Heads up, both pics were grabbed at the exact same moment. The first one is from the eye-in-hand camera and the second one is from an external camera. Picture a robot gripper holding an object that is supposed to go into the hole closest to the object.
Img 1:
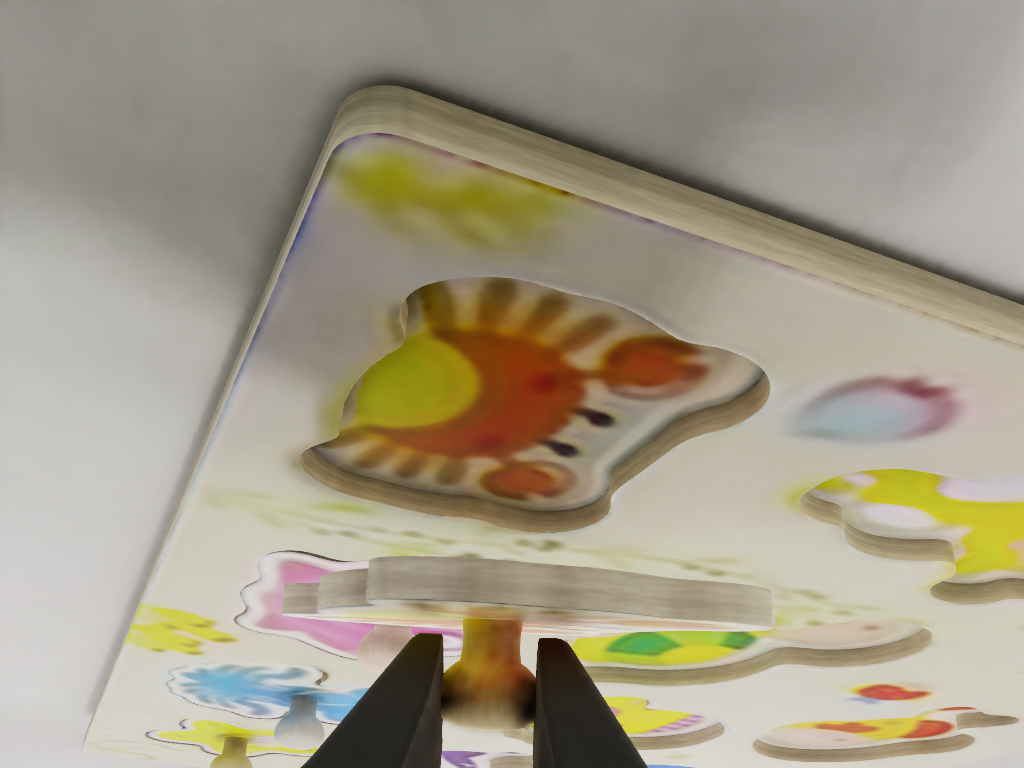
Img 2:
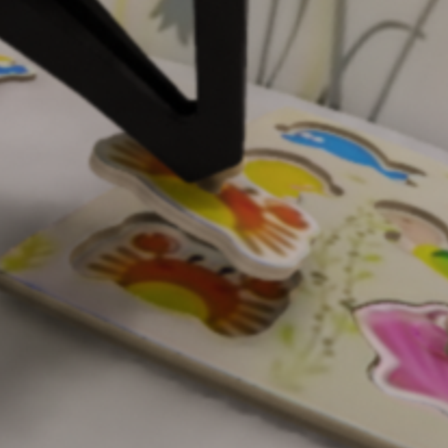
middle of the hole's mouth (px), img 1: (518, 433)
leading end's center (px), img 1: (505, 588)
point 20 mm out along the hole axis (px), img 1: (508, 587)
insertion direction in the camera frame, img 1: [0.06, -0.86, 0.51]
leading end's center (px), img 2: (207, 199)
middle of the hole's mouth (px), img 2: (188, 264)
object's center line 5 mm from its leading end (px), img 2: (215, 183)
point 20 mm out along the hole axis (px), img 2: (200, 196)
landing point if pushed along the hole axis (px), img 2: (195, 266)
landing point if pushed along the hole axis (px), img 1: (514, 439)
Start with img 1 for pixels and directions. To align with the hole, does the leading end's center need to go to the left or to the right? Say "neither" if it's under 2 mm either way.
neither
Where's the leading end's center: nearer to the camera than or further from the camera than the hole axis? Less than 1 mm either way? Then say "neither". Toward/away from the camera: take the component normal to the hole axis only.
further
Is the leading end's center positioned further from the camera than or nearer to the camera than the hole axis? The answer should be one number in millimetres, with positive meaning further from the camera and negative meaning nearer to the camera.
2
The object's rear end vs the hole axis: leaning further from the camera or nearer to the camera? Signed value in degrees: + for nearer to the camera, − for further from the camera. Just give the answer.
-15
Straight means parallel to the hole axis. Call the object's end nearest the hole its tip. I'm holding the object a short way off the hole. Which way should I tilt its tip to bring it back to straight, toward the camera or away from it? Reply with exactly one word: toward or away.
away
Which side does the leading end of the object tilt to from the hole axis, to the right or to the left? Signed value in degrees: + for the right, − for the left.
-1
